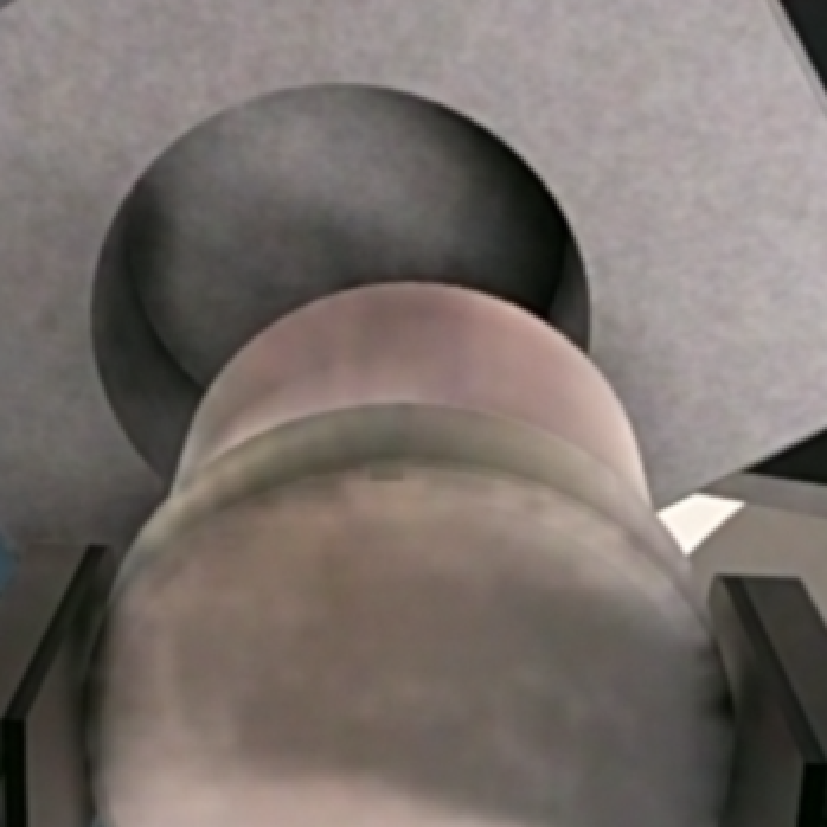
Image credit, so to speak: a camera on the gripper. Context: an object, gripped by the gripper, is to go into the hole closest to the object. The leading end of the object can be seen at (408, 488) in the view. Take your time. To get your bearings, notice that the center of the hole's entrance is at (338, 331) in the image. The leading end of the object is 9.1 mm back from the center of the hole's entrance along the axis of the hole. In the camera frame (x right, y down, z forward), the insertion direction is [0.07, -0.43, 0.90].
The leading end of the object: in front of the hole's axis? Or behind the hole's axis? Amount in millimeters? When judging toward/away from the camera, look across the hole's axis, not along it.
13.9 mm behind
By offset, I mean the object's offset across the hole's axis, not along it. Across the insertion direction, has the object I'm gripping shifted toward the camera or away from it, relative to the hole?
It has shifted away from the camera.
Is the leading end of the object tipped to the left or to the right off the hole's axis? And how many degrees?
1° right
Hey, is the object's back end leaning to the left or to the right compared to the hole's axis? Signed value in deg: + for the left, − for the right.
1
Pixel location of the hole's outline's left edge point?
(90, 325)
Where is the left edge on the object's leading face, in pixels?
(187, 480)
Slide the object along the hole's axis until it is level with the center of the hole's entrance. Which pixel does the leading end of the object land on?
(408, 451)
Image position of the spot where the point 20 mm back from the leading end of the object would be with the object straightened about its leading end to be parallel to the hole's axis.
(410, 583)
